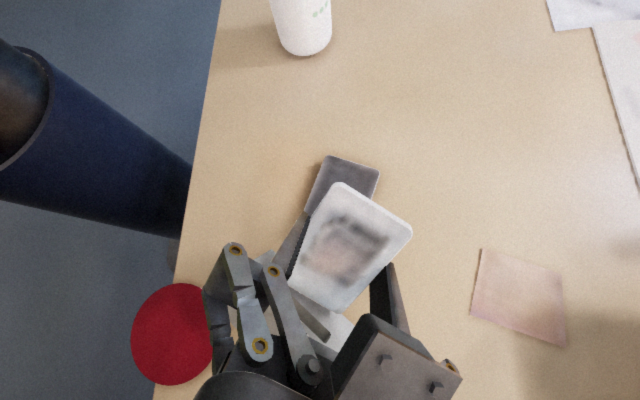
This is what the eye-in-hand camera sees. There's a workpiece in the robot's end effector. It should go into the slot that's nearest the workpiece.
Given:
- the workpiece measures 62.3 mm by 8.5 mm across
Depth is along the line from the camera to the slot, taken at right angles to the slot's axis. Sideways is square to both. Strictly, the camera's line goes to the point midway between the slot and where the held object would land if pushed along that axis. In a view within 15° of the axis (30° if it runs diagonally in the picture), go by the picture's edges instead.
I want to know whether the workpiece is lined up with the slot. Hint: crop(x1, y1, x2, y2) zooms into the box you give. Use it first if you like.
crop(220, 160, 420, 360)
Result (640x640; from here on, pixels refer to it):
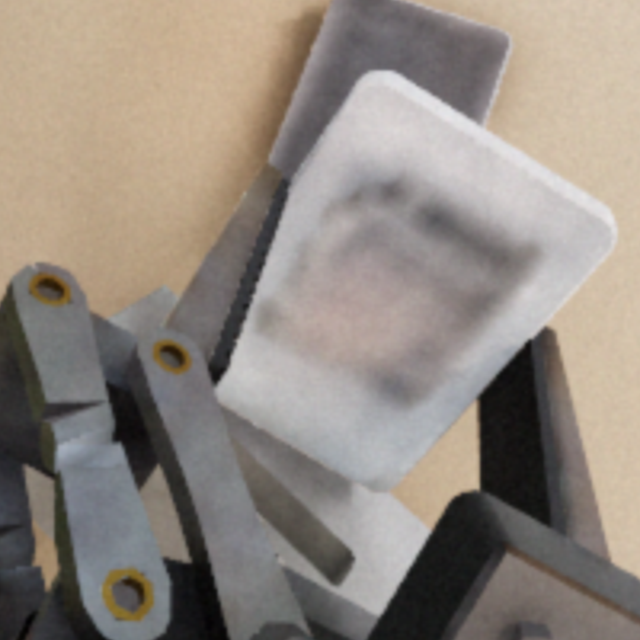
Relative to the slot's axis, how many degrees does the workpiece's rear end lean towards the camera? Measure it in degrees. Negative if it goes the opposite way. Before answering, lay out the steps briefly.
Leading end at [279, 427]
50 mm back along its center line: [388, 288]
If it were straight, that would be at [384, 286]
The difference has a component of 1.1 px farther from the camera
At about 2.31 px/mm, that's 1.1 / 2.31 = 0.5 mm
Its rear end leans asin(0.5 / 50) = 1° that way, so its leading end points closer to the camera
Answer: -1
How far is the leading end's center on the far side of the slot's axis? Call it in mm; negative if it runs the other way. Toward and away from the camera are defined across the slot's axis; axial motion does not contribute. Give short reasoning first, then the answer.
Leading end at [279, 427], slot at [244, 473]
Gap along the axis ≈ 9.2 mm
Pushed straight in, it lands at [261, 450]
Its miss has a component of 28.8 px farther from the camera
Scale that way ≈ 2.98 px/mm
Offset = 28.8 / 2.98 = 9.7 mm
Answer: 9.7
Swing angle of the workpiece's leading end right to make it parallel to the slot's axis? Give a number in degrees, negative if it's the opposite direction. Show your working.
Leading end at [279, 427]
50 mm back along its center line: [388, 288]
If it were straight, that would be at [384, 286]
The difference has a component of 4.1 px right
At about 4.56 px/mm, that's 4.1 / 4.56 = 0.9 mm
Its rear end leans asin(0.9 / 50) = 1° that way, so its leading end points left
Answer: 1
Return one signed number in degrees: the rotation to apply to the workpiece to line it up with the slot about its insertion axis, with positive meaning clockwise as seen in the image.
19
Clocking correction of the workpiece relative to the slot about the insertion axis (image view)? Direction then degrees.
CW 19 deg
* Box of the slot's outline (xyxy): [133, 370, 359, 590]
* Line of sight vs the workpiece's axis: 49°
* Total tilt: 1°
